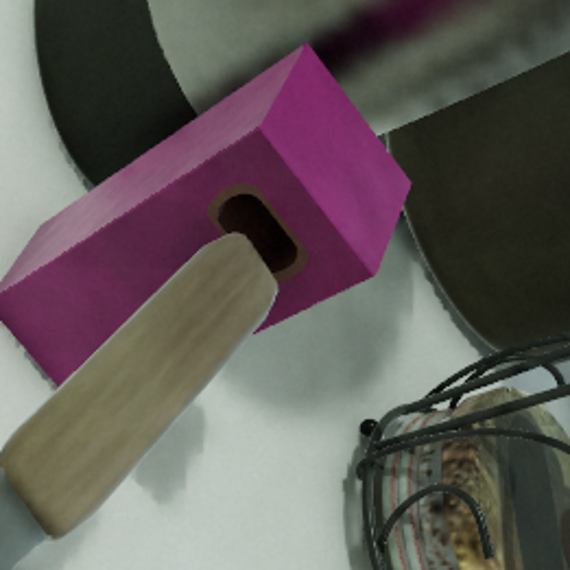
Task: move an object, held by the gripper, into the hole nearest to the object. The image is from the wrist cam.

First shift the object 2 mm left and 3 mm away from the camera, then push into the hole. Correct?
No. Swing the object's rear end 9° right and 4° away from the camera, pivoting on its leading end. Then make that move, and slide it straight in.
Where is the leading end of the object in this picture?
(250, 264)
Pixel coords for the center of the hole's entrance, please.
(257, 234)
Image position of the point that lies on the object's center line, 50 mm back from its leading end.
(144, 375)
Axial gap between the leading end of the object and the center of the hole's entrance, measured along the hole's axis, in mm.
16 mm
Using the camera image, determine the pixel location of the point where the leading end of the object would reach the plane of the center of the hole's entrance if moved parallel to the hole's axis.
(269, 226)
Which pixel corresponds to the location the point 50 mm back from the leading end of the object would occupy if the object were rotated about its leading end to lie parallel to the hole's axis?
(179, 406)
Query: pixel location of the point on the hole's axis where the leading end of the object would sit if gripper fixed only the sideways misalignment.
(237, 272)
